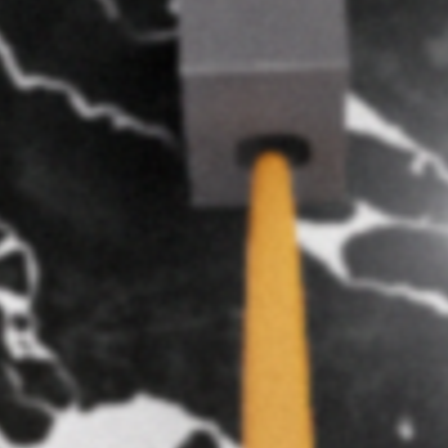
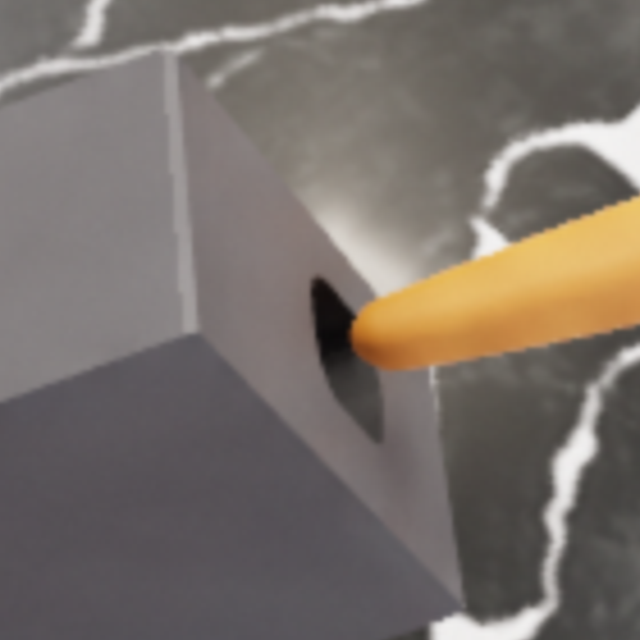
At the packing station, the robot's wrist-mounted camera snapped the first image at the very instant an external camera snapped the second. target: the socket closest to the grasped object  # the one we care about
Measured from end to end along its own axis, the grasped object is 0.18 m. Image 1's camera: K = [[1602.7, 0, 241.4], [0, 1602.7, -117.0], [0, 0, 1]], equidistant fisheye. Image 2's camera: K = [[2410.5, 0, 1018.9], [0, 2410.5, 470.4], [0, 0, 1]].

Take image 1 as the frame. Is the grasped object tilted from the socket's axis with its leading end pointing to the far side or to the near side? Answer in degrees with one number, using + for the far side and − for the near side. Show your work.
If it were straight, the grasped object would be seen about 58° from end-on
It's seen about 62° from end-on
Its rear end leans 62 - 58 = 4° to the far side, so its leading end points to the near side
=> -4
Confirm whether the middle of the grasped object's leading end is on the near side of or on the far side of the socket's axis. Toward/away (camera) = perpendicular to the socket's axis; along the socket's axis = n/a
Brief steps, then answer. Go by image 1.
Image 1: leading end at [270, 153], socket at [272, 153]
Image 2: leading end at [353, 345], socket at [349, 360]
Let g be the gap along the axis, d the offset away from image 1's camera, and s the offset to the right in image 1
s ≈ -0.3 mm
In image 1 it looks 0.0 mm out along the axis: 0.85 g + 0.53 d = 0.0
In image 2 it looks -0.7 mm across the axis (down is positive): 0.64 d - 0.77 s = -0.7
Solving: g = 0.9 mm, d = -1.5 mm
=> near side
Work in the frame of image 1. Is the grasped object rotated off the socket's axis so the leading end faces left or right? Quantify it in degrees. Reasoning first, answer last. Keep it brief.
Leading end at [270, 153]
30 mm back along its center line: [275, 380]
If it were straight, that would be at [278, 374]
The difference has a component of 3.1 px left
At about 8.75 px/mm, that's 3.1 / 8.75 = 0.4 mm
Its rear end leans asin(0.4 / 30) = 1° that way, so its leading end points right
=> right, 1°
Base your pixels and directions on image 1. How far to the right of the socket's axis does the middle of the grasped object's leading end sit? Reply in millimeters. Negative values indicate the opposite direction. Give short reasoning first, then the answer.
Leading end at [270, 153], socket at [272, 153]
Gap along the axis ≈ 0.9 mm
Pushed straight in, it lands at [270, 147]
Its miss has a component of 2.3 px left
Scale that way ≈ 8.03 px/mm
Offset = 2.3 / 8.03 = 0.3 mm
=> -0.3
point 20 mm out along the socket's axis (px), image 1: [278, 295]
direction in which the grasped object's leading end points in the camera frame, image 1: [-0.01, -0.79, 0.62]
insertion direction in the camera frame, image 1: [-0.02, -0.75, 0.66]
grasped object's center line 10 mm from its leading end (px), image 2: [519, 294]
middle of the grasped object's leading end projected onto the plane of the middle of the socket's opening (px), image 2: [338, 350]
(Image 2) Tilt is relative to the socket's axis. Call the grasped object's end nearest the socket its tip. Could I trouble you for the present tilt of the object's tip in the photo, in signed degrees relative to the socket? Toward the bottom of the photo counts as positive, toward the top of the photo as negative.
-3°
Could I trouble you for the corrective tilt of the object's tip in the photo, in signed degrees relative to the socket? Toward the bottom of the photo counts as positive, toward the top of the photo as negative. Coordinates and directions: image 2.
+3°
